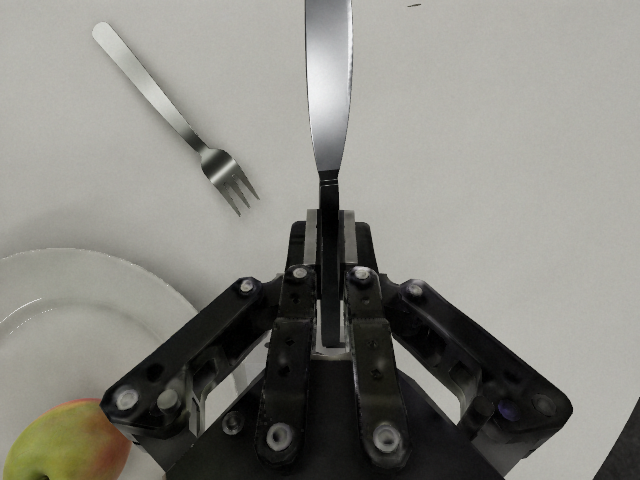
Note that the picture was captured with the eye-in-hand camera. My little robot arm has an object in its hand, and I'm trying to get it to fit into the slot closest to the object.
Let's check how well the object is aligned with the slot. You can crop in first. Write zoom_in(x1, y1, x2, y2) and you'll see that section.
zoom_in(300, 280, 400, 380)
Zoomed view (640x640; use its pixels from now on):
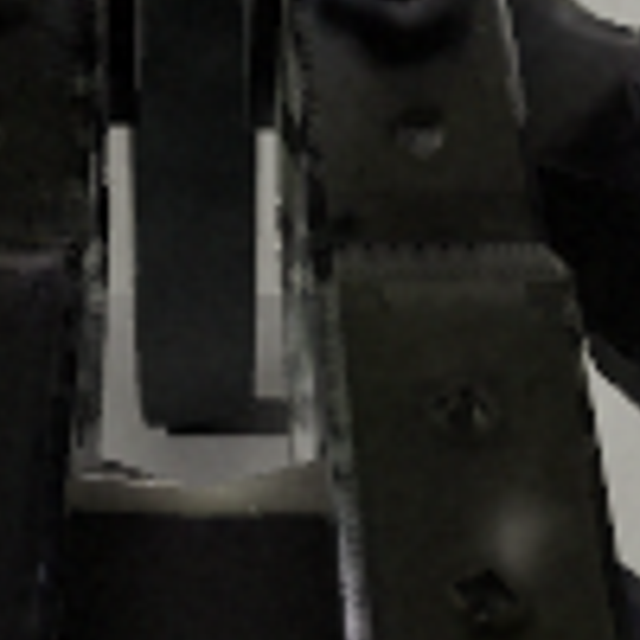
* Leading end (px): (196, 409)
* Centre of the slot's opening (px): (235, 417)
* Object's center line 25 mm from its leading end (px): (193, 228)
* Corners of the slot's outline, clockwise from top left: (167, 398), (302, 399), (305, 437), (167, 436)
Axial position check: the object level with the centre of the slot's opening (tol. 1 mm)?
Yes
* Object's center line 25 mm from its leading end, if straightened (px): (193, 196)
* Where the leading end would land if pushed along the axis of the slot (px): (196, 413)
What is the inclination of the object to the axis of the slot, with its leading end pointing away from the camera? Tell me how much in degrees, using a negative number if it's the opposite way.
10.3
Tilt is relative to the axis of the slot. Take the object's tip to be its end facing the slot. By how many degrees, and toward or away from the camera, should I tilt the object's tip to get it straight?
10.3 degrees, toward the camera.
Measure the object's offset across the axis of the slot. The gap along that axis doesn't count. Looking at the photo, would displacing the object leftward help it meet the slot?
No
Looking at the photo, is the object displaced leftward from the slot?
Yes
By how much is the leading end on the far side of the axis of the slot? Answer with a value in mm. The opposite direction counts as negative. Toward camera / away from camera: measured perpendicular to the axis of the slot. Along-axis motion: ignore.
0.5
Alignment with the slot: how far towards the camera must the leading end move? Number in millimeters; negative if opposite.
0.5
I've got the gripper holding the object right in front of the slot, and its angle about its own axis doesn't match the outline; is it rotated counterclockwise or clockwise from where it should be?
It's rotated 12.0° counterclockwise from where it should be.
